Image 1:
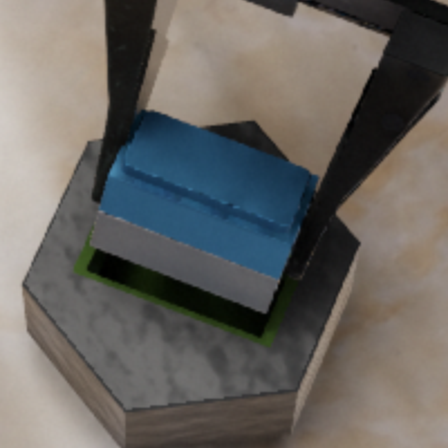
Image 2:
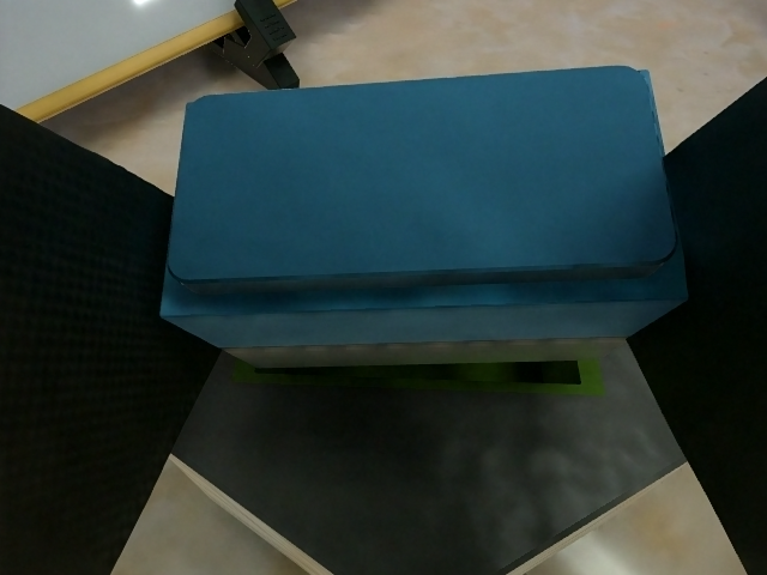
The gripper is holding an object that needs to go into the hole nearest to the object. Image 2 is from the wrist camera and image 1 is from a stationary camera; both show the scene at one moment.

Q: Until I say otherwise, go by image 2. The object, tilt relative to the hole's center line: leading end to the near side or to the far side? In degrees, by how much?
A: Far side, 18°

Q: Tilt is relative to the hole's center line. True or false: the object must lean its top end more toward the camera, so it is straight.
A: False

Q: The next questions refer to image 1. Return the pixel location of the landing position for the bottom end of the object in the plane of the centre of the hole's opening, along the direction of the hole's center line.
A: (191, 259)

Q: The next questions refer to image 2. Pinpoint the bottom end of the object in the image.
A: (420, 283)

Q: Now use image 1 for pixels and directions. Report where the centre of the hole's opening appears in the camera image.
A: (190, 263)

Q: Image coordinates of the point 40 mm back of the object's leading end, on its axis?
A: (215, 172)

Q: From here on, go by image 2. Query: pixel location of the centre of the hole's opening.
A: (416, 309)

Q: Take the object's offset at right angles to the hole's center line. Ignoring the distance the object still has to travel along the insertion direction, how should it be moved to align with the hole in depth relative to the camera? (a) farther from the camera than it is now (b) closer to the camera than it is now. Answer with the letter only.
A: a

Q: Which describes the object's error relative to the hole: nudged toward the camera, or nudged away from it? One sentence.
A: It's nudged toward the camera.

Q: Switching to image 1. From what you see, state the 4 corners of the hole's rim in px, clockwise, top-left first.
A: (122, 190), (296, 255), (261, 338), (85, 270)

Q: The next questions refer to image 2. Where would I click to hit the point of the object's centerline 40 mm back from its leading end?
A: (410, 182)

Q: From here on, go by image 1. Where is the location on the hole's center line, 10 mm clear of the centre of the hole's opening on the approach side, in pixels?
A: (191, 252)

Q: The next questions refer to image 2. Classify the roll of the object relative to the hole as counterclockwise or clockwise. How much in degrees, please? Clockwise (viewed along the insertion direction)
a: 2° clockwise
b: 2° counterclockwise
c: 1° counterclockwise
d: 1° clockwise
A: b

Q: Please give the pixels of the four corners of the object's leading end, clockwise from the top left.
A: (266, 217), (578, 201), (599, 360), (256, 368)

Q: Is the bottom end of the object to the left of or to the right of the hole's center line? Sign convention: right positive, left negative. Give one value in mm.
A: 0.5

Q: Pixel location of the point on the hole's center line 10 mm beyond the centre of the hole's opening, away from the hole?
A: (418, 282)

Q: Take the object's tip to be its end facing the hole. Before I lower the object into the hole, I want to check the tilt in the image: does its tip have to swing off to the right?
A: No

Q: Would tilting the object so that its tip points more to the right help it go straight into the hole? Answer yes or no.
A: no

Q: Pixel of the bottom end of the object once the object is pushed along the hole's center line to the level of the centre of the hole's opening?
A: (418, 315)

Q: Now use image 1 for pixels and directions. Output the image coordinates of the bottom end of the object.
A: (191, 246)

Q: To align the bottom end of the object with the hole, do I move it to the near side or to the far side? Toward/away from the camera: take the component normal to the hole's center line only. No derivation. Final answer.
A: Near side
